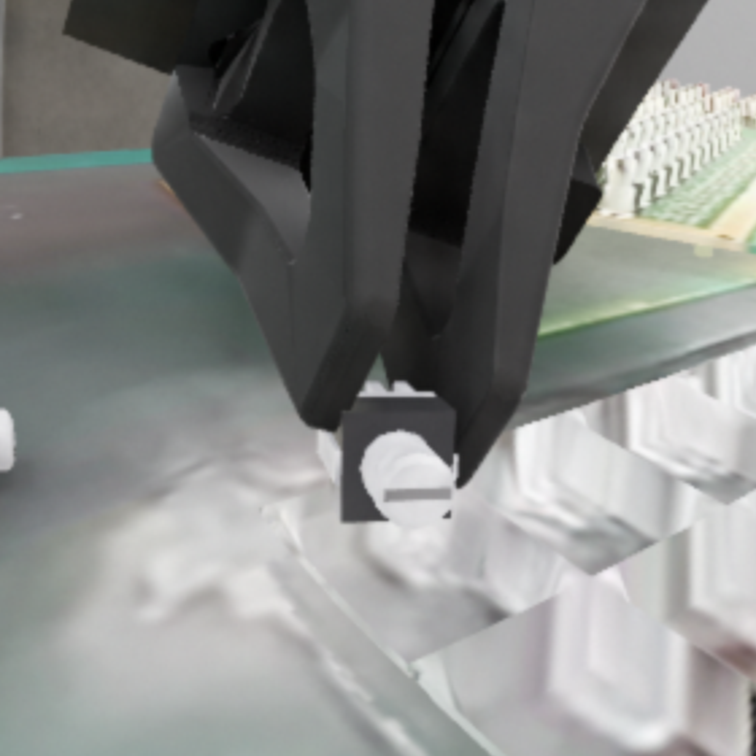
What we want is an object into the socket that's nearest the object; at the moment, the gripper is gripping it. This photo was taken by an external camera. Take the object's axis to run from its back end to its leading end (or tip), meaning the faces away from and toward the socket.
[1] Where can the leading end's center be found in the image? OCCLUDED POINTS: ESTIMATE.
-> (390, 511)
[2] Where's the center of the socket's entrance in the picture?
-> (418, 547)
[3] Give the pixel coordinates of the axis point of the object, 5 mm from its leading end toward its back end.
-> (391, 456)
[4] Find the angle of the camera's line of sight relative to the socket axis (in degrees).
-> 55
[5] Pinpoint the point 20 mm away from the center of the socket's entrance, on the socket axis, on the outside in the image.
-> (424, 332)
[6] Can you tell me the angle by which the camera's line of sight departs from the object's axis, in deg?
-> 68
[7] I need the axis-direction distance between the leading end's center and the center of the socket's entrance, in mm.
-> 3
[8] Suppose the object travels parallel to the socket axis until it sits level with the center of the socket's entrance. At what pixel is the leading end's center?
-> (390, 536)
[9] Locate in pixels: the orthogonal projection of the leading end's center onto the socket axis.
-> (418, 521)
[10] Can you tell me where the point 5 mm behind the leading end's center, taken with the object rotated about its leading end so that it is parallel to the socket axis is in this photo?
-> (390, 460)
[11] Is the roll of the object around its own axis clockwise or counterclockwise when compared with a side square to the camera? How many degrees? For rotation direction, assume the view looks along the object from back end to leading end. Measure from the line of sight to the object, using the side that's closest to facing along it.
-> 15° counterclockwise
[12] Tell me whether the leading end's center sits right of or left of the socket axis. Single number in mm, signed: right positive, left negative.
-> -2
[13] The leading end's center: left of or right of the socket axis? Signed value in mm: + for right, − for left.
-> -2
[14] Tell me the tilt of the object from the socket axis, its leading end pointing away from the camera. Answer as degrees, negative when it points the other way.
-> -11
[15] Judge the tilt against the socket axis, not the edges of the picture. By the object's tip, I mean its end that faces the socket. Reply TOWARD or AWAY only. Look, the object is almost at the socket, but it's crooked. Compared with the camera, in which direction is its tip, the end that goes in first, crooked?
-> TOWARD
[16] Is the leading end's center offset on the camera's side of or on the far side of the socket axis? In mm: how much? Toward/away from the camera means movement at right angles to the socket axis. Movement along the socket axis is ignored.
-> 2 mm to the far side
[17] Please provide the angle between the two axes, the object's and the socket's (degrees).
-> 11
